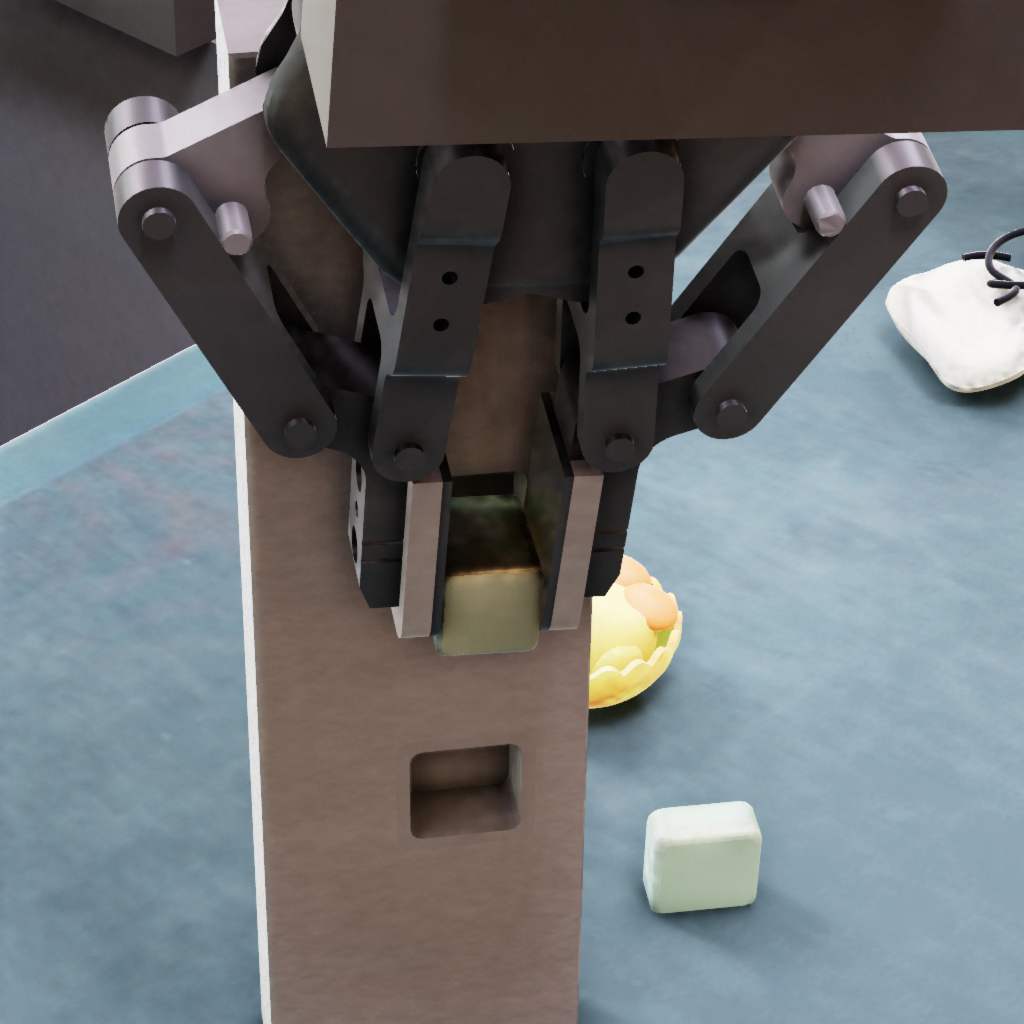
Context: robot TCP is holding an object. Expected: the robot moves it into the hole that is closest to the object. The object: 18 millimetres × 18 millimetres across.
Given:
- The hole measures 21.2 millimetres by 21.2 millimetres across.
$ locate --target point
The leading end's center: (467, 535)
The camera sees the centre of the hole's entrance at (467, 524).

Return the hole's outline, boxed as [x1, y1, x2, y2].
[407, 470, 527, 578]
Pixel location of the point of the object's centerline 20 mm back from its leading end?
(487, 604)
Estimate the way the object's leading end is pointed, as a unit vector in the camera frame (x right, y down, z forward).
[-0.18, -0.58, 0.80]
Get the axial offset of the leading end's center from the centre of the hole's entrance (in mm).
3 mm
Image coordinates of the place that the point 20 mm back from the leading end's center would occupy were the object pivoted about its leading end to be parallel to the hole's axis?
(485, 603)
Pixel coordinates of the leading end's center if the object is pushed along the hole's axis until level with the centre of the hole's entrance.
(465, 526)
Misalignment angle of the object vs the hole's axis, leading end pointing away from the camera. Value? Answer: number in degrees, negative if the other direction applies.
-1
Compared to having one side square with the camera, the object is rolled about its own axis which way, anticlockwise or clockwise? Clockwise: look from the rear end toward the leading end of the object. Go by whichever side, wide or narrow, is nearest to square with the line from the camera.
Clockwise
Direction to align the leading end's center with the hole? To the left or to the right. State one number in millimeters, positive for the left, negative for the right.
0
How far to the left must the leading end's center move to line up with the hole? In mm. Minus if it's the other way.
0
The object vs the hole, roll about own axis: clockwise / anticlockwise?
Clockwise
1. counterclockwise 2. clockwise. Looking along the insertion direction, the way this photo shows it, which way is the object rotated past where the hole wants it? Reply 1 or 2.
2
